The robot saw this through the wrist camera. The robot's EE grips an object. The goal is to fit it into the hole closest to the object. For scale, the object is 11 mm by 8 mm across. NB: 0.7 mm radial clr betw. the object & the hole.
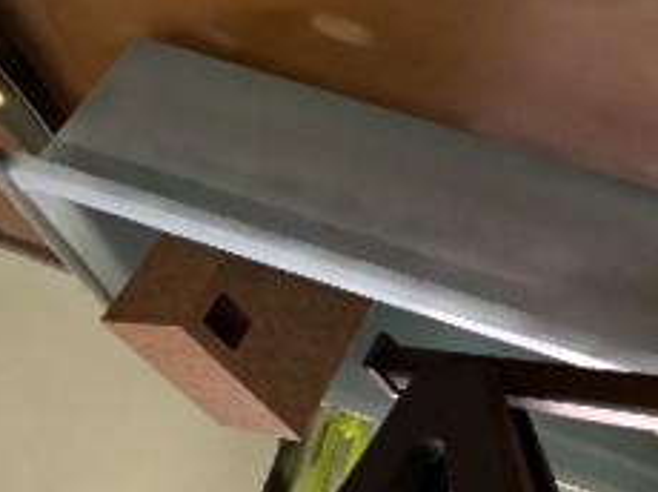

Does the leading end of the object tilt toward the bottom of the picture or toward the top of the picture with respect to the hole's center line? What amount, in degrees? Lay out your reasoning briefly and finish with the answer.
Leading end at (383, 364)
50 mm back along its center line: (643, 400)
If it were straight, that would be at (649, 388)
The difference has a component of 11.5 px toward the bottom of the picture
At about 7.04 px/mm, that's 11.5 / 7.04 = 1.6 mm
Its back end leans asin(1.6 / 50) = 2° that way, so its leading end points toward the top of the picture
So: 2° up
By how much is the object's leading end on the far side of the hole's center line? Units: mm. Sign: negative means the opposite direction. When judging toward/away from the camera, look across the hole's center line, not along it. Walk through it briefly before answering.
Leading end at (383, 364), hole at (228, 321)
Gap along the axis ≈ 54.8 mm
Pushed straight in, it lands at (202, 347)
Its miss has a component of 23.6 px to the near side
Scale that way ≈ 3.4 px/mm
Offset = 23.6 / 3.4 = 6.9 mm
So: -6.9
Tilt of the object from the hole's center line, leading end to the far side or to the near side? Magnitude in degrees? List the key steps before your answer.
If it were straight, the object would be seen about 50° from end-on
It's seen about 48° from end-on
Its back end leans 50 - 48 = 2° to the near side, so its leading end points to the far side
So: 2° to the far side
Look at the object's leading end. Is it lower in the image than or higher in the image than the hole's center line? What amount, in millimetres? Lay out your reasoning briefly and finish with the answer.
Leading end at (383, 364), hole at (228, 321)
Gap along the axis ≈ 54.8 mm
Pushed straight in, it lands at (202, 347)
Its miss has a component of 27.5 px toward the bottom of the picture
Scale that way ≈ 4.26 px/mm
Offset = 27.5 / 4.26 = 6.5 mm
So: 6.5 mm lower
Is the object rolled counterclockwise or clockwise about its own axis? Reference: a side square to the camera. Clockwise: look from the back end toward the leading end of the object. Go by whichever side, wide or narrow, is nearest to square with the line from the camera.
Clockwise
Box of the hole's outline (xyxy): [201, 290, 253, 353]
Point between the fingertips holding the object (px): (467, 378)
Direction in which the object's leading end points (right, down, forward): [-0.70, -0.06, 0.71]
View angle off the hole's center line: 39°
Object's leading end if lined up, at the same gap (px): (408, 331)
